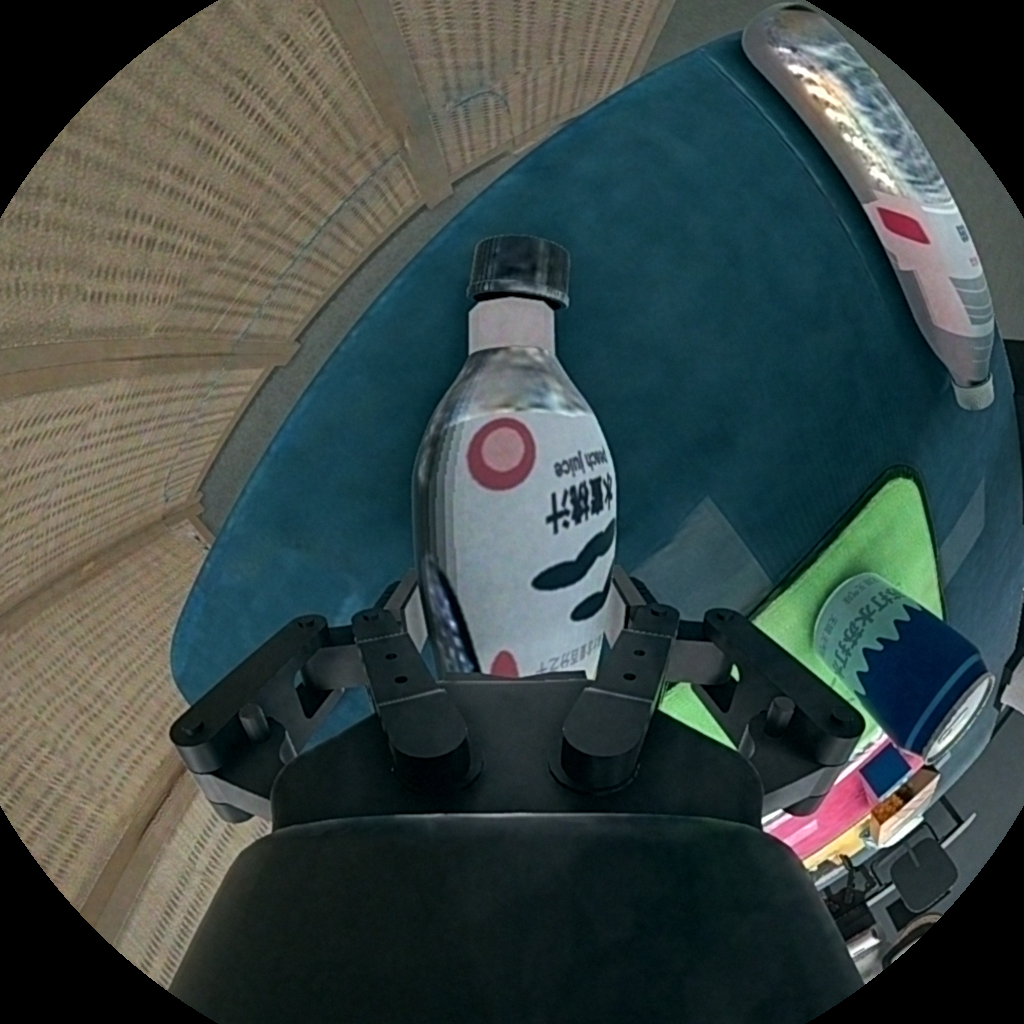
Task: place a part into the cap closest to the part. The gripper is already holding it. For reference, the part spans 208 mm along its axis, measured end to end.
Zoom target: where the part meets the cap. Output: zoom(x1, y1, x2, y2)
zoom(320, 200, 720, 600)
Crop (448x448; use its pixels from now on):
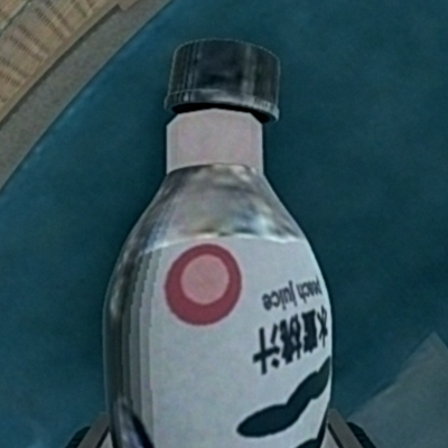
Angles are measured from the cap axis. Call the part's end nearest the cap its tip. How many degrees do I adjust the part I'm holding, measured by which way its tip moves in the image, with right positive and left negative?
7°
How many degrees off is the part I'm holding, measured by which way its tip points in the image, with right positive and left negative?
-7°
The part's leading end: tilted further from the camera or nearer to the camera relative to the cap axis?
further
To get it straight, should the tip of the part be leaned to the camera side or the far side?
Lean it 8° to the camera side.
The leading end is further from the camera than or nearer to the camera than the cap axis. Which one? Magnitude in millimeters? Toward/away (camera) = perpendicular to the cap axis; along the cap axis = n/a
further, 1.5 mm
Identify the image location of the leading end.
(214, 124)
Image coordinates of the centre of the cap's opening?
(220, 114)
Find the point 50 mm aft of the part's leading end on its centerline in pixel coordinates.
(216, 289)
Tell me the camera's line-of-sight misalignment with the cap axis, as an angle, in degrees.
78°
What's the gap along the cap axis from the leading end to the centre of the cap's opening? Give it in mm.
3.1 mm
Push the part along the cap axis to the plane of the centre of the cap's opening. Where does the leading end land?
(215, 114)
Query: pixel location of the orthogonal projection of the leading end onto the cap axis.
(219, 124)
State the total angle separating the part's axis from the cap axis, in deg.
10°
